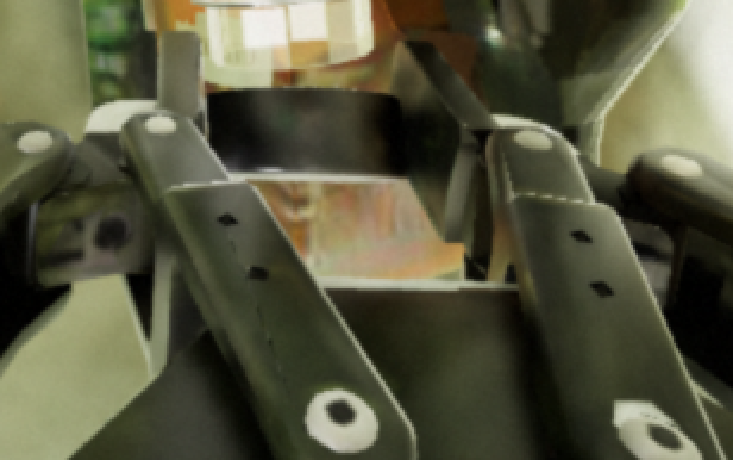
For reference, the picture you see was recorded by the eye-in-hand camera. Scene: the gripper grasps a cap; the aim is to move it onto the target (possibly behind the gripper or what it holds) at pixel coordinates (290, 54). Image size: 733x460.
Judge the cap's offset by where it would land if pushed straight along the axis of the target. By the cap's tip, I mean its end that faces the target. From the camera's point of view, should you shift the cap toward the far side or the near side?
The far side

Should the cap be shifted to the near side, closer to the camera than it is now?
No

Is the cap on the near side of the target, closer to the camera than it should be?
Yes

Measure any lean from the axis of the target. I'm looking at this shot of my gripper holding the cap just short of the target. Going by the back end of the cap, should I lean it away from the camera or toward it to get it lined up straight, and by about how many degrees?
Away from the camera, 20°

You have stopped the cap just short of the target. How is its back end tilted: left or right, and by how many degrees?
Left, 3°

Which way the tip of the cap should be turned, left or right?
It should be turned to the left.

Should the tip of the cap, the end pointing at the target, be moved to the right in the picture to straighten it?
No
